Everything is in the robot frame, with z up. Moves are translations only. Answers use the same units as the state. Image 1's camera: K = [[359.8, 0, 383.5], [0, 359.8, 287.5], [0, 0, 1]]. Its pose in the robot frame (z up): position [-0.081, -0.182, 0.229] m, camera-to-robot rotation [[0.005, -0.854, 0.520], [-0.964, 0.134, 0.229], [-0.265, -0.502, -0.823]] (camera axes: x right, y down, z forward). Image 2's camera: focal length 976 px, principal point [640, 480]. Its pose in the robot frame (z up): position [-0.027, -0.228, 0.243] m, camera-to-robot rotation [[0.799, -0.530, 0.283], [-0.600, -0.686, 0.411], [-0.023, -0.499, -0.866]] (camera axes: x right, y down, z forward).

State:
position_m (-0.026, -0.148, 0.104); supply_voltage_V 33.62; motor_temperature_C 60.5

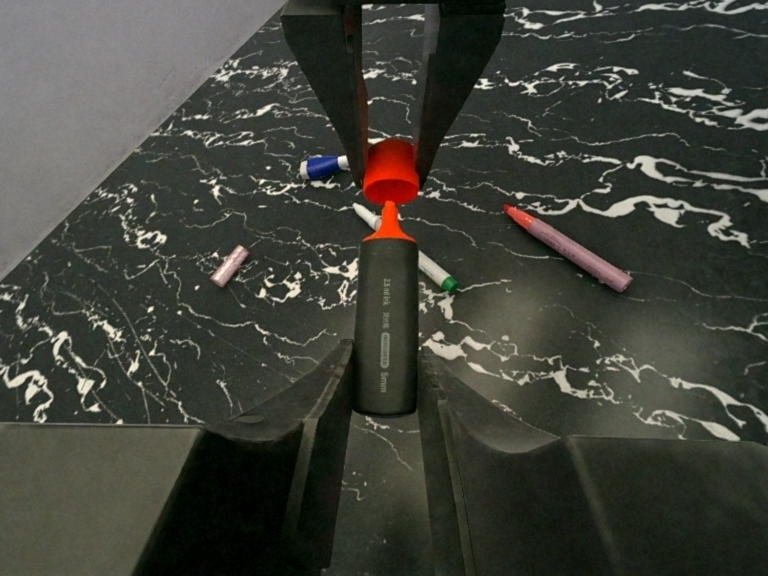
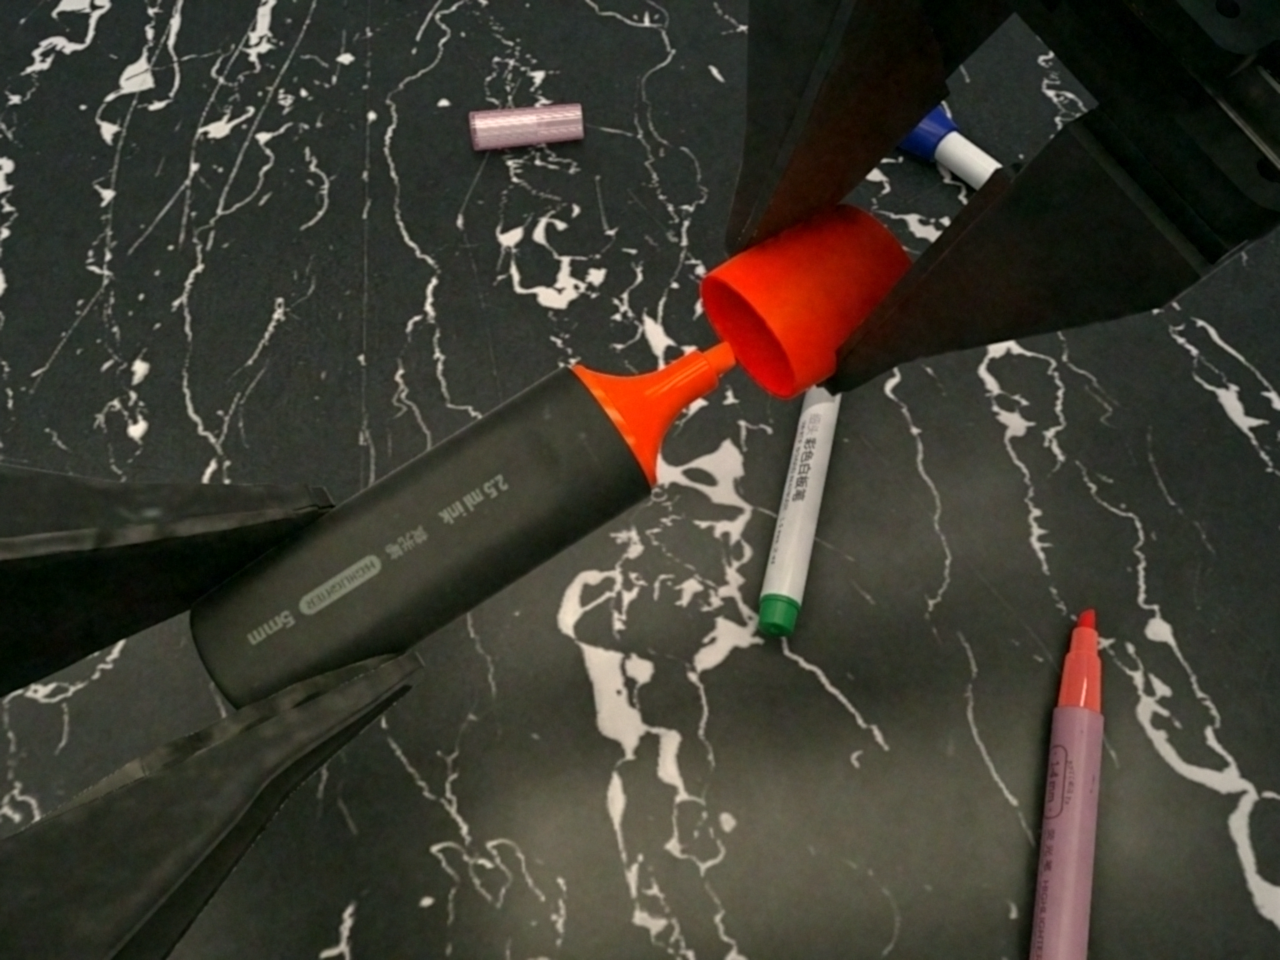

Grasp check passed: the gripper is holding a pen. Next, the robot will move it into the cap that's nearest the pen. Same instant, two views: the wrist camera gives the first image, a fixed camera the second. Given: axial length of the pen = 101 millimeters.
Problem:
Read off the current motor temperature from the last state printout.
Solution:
60.5 C
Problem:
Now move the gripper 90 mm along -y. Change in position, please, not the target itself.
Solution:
(0.000, -0.090, 0.000)
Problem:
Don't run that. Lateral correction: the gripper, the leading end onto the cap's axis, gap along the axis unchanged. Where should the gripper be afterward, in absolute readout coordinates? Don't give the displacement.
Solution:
(-0.026, -0.150, 0.108)
